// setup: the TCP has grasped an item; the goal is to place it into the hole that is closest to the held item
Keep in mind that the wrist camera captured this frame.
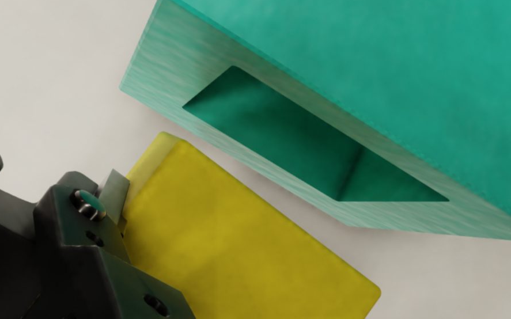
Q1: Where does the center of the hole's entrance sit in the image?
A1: [296, 147]
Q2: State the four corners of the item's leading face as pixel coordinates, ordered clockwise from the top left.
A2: [161, 128], [182, 136], [386, 292], [305, 237]
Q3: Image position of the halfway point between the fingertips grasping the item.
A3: [188, 278]
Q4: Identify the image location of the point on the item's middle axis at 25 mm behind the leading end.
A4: [189, 288]
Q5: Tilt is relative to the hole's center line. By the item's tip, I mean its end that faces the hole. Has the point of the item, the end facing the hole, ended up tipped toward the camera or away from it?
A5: Toward the camera
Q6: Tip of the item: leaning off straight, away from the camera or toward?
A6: Toward
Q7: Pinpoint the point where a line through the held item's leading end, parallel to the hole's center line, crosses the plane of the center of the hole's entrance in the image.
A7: [284, 144]
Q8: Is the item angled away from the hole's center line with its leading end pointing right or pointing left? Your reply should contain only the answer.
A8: Right
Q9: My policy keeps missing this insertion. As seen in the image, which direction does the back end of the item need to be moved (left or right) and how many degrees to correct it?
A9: Right, 9 degrees
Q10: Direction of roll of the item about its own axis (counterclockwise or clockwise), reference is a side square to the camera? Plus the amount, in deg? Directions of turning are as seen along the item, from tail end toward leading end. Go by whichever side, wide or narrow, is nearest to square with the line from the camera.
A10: Clockwise, 16°
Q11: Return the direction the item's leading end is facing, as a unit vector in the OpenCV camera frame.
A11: [0.60, -0.80, 0.08]
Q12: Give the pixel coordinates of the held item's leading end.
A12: [256, 198]
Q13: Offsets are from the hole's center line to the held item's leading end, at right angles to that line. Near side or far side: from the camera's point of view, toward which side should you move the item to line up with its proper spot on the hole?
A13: Near side
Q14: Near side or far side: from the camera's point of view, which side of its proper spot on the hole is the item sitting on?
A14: Far side
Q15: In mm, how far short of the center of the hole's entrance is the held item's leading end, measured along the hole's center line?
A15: 14.1 mm
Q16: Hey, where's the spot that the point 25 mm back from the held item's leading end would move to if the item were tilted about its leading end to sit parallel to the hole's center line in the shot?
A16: [203, 299]
